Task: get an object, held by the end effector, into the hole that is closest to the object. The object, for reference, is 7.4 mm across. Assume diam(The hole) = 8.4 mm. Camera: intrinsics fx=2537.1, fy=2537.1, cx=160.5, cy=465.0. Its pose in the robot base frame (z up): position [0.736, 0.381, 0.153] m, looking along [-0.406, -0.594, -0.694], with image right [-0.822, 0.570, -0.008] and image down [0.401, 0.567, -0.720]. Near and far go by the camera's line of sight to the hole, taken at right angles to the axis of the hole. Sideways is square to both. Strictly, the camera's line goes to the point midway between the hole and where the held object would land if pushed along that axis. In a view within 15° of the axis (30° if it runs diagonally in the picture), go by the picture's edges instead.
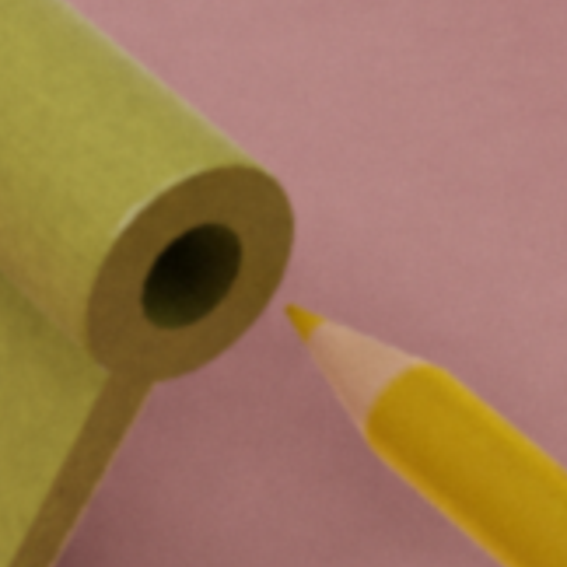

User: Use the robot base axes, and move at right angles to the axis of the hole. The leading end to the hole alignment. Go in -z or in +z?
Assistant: +z

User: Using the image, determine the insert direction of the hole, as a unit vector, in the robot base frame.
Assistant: [0.00, -1.00, 0.00]

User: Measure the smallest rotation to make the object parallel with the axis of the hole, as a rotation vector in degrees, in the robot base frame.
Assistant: [0, 0, -1]

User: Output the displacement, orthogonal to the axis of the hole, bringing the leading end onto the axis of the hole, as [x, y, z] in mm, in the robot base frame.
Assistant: [8.1, 0.0, 6.6]

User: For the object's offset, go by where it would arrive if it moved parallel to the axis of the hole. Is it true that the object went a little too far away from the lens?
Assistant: Yes

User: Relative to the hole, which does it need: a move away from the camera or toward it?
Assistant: toward
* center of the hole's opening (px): (192, 276)
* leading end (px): (288, 308)
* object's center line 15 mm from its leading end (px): (423, 423)
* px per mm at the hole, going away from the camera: 9.2
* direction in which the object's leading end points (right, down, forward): [-0.58, -0.56, 0.59]

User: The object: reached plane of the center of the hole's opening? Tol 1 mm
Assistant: yes
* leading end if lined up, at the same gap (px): (195, 279)
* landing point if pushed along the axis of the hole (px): (285, 305)
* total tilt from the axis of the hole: 1°
